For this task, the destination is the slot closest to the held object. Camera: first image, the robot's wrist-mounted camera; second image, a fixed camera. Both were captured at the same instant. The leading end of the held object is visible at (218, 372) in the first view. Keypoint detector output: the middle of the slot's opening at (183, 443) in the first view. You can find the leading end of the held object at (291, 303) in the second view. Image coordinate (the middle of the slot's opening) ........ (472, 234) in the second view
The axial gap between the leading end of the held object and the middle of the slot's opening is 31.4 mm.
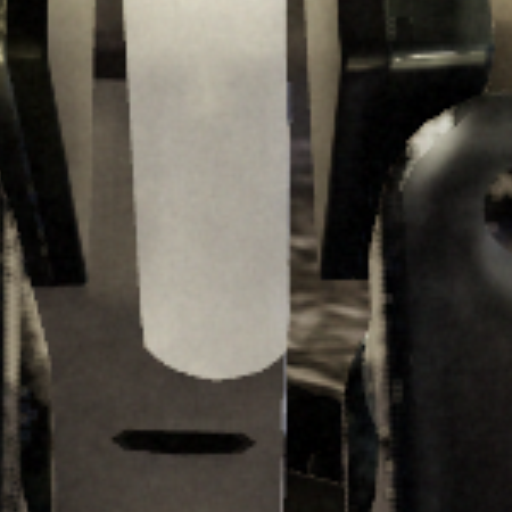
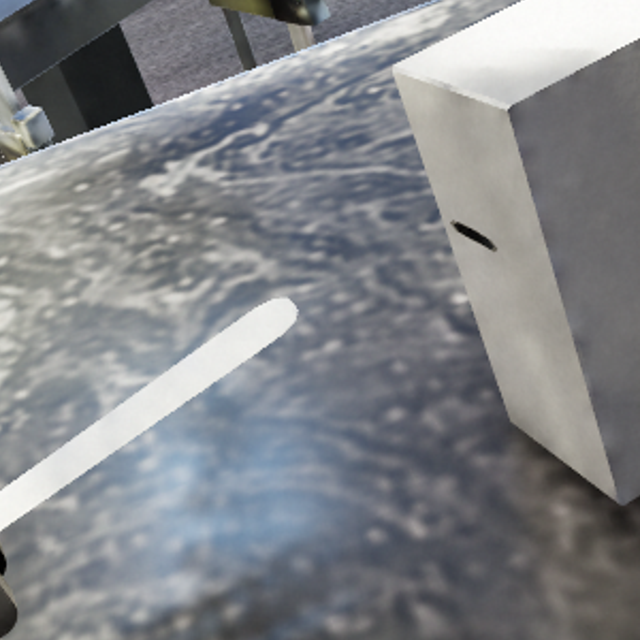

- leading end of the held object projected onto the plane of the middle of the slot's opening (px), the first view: (228, 465)
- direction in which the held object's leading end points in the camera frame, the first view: [0.06, 0.52, 0.85]

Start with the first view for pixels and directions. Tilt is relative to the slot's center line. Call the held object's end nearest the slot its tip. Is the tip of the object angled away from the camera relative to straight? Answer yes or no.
no

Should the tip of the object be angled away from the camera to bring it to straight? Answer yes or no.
yes
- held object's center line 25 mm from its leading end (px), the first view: (206, 229)
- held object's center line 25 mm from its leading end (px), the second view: (164, 395)
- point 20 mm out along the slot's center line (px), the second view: (369, 291)

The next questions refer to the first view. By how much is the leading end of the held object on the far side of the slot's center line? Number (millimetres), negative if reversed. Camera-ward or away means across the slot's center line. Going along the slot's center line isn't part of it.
-3.2

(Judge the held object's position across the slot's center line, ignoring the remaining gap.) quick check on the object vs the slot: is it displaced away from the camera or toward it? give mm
toward the camera, 3.2 mm
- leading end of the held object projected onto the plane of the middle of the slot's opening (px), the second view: (454, 214)
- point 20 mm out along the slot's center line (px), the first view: (172, 385)
